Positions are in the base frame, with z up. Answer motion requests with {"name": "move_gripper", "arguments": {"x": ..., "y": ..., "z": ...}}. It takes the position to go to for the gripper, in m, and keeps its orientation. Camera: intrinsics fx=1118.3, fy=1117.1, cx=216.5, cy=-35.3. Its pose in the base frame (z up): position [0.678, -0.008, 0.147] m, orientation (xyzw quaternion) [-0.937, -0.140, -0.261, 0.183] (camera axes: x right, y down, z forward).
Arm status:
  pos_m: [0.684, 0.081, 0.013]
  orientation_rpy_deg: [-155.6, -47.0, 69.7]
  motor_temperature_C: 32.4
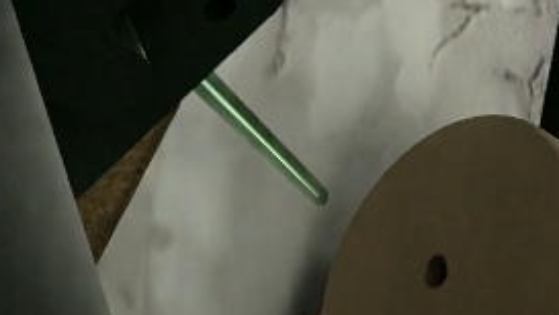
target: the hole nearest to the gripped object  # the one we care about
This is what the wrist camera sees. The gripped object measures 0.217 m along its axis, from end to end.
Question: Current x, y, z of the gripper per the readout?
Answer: [0.684, 0.081, 0.013]
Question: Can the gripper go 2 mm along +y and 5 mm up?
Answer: {"name": "move_gripper", "arguments": {"x": 0.684, "y": 0.083, "z": 0.018}}
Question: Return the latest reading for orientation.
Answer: [-155.6, -47.0, 69.7]
